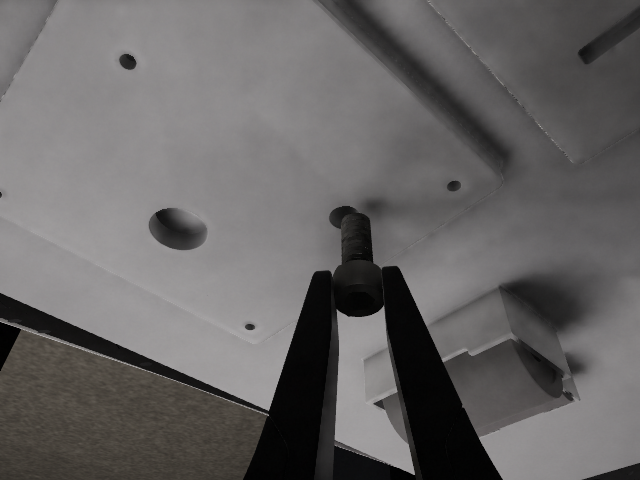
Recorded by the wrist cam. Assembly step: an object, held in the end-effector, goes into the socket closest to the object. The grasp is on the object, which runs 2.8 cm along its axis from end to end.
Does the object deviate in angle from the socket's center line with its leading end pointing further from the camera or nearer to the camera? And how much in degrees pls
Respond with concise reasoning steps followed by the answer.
Leading end at (355, 222)
20 mm back along its center line: (358, 275)
If it were straight, that would be at (358, 276)
The difference has a component of 0.8 px nearer to the camera
At about 2.63 px/mm, that's 0.8 / 2.63 = 0.3 mm
Its tail end leans asin(0.3 / 20) = 1° that way, so its leading end points further from the camera
So: 1° further
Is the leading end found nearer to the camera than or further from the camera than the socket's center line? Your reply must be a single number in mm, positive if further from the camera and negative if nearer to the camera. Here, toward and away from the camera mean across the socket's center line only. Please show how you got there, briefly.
Leading end at (355, 222), socket at (344, 218)
Gap along the axis ≈ 5.5 mm
Pushed straight in, it lands at (354, 209)
Its miss has a component of 8.6 px nearer to the camera
Scale that way ≈ 2.58 px/mm
Offset = 8.6 / 2.58 = 3.3 mm
So: -3.3
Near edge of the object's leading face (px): (355, 211)
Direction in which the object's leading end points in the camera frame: [0.02, -0.70, 0.72]
